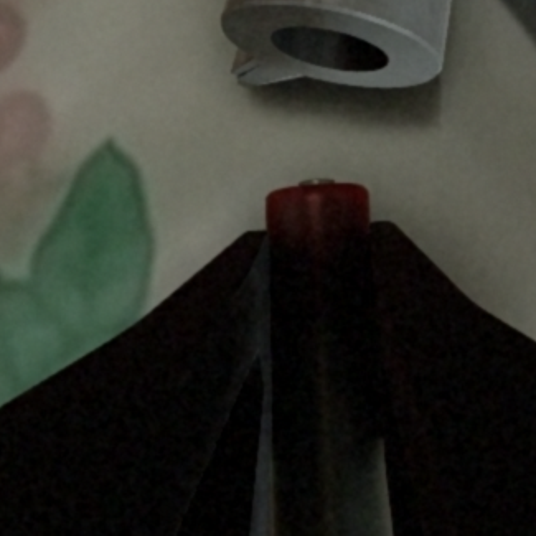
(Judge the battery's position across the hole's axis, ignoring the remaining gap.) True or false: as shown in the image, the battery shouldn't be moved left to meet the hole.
False
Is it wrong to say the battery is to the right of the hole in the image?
No
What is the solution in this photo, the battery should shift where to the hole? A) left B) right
A
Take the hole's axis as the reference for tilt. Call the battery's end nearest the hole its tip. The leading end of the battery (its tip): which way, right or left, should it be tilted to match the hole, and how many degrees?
Right, 15.2°
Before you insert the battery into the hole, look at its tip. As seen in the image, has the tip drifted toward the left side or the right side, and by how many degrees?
The left side, 15.2 degrees
